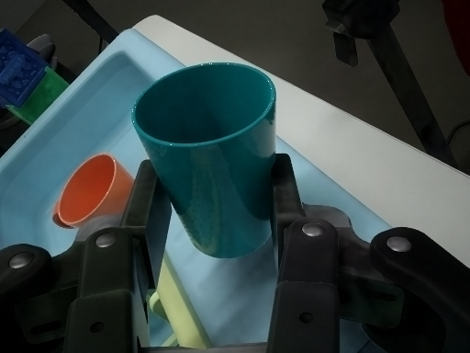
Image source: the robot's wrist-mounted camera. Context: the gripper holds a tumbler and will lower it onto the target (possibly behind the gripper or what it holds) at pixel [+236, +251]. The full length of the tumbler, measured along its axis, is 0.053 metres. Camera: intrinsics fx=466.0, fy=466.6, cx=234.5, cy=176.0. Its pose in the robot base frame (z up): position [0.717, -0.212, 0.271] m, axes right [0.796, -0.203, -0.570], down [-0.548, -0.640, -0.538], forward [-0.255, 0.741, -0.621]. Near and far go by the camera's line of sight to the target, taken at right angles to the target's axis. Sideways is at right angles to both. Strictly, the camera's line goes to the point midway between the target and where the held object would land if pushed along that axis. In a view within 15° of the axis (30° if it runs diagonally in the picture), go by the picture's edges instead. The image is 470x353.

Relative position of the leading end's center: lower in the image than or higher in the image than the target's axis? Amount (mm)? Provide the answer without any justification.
higher, 6.5 mm
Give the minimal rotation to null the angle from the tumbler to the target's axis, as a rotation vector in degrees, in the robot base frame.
[0, -27, 0]
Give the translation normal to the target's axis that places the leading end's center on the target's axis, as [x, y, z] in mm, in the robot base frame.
[-7.8, 1.0, 0.0]
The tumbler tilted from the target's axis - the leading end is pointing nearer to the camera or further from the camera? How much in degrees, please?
further, 13°
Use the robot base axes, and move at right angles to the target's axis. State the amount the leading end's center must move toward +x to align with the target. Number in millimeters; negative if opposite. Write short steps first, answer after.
Move toward the bottom of the picture ≈ 6.5 mm, along [-0.89, -0.45, 0.00]
Move further from the camera ≈ 4.4 mm, along [-0.45, 0.89, 0.00]
x: 6.5 × -0.89 + 4.4 × -0.45 = -7.8 mm
=> -7.8
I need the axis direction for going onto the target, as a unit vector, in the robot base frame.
[0.00, 0.00, -1.00]
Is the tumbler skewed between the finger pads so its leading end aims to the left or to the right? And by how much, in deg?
right, 6°
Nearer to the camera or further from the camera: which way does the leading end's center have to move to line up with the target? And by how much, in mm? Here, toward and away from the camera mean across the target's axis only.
further, 4.4 mm
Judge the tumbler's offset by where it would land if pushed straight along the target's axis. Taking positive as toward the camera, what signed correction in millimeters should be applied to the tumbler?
-4.4 mm
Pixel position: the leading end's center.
[231, 224]
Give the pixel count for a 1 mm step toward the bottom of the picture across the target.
2.6
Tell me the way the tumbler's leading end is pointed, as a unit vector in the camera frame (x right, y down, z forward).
[0.14, 0.73, 0.67]
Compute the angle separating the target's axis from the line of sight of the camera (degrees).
46°
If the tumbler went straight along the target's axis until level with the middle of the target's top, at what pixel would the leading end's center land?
[253, 243]
